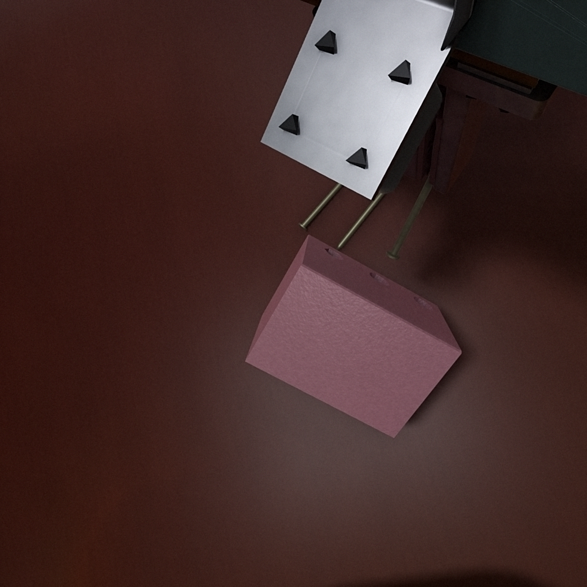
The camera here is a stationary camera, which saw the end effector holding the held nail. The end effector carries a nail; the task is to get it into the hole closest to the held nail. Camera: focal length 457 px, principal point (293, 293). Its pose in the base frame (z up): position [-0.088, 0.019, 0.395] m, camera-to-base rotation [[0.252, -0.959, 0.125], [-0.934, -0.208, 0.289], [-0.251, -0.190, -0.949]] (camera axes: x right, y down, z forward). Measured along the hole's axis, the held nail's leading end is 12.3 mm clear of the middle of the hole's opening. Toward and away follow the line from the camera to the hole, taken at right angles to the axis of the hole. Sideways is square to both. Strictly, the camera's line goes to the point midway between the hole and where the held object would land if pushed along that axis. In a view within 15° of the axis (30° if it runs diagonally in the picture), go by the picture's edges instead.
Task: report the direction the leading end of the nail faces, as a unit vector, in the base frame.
[-0.81, 0.28, -0.52]
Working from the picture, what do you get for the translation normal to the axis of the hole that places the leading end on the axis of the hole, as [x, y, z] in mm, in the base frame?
[1.4, -0.5, -3.7]
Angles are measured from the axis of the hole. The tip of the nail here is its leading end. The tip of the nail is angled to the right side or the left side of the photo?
It is angled to the right side.
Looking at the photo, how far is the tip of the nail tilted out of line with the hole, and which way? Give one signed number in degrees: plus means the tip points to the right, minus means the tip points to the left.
6°
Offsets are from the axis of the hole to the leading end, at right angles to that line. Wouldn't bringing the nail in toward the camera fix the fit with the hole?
No
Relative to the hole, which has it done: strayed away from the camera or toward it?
toward
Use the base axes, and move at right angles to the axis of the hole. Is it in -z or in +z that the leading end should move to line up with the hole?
-z
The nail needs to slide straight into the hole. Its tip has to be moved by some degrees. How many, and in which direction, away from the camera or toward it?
9 degrees, toward the camera.
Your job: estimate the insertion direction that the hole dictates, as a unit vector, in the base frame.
[-0.85, 0.38, -0.37]
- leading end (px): (392, 256)
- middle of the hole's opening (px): (379, 279)
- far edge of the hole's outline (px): (380, 276)
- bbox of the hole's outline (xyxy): [369, 272, 389, 285]
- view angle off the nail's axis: 71°
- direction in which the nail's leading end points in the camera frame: [-0.33, 0.82, 0.47]
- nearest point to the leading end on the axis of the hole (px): (394, 255)
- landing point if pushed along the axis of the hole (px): (376, 280)
